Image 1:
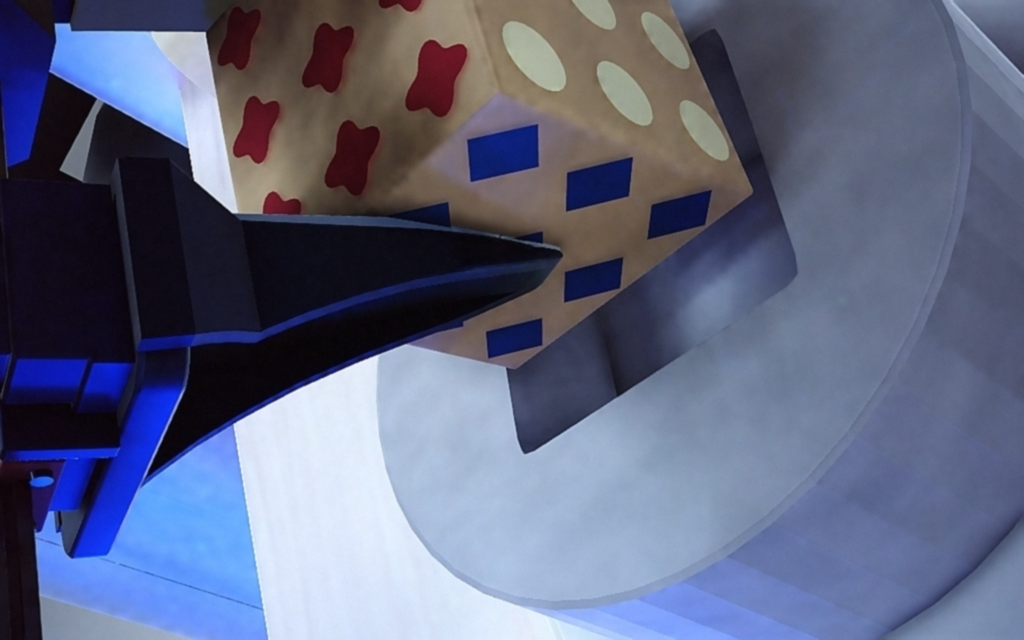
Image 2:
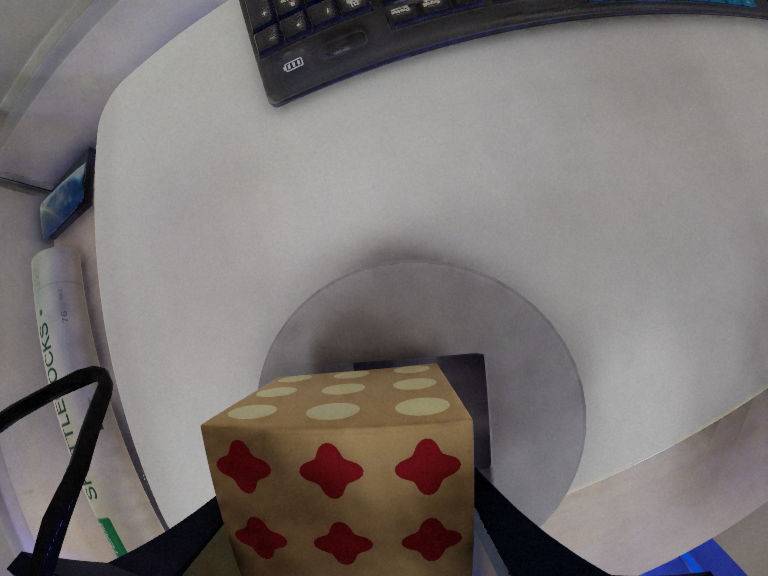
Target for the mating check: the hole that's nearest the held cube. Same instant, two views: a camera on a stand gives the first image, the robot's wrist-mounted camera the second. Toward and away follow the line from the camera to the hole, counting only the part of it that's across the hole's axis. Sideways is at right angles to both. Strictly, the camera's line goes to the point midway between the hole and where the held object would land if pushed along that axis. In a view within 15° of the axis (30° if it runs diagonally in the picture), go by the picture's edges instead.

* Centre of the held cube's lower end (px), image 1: [582, 159]
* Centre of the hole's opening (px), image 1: [619, 237]
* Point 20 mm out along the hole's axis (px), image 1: [541, 187]
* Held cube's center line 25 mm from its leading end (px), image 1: [482, 119]
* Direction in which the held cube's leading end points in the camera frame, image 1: [0.70, 0.18, 0.69]
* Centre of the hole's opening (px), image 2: [409, 439]
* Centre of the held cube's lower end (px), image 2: [364, 444]
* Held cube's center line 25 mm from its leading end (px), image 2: [357, 477]
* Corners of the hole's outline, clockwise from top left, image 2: [322, 364], [485, 350], [494, 504], [343, 505]
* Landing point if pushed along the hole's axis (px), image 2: [369, 439]
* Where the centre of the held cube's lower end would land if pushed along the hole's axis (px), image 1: [606, 175]
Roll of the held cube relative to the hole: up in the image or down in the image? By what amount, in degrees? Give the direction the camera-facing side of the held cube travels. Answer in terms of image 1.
1° down
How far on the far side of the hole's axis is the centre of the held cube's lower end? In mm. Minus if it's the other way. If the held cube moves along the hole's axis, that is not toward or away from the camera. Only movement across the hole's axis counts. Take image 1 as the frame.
12.9
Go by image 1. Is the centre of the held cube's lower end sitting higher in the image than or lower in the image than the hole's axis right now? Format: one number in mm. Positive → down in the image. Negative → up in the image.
-7.9
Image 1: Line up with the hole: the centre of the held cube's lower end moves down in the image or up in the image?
Down
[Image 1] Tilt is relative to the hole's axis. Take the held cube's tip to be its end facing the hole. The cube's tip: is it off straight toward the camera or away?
Away, by 9°.
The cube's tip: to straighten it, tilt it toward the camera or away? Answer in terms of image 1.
Toward, by 9°.
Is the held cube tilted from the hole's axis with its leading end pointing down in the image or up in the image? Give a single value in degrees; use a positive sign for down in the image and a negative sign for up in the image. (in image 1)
-9
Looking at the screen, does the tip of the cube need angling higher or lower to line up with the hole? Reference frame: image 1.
Lower
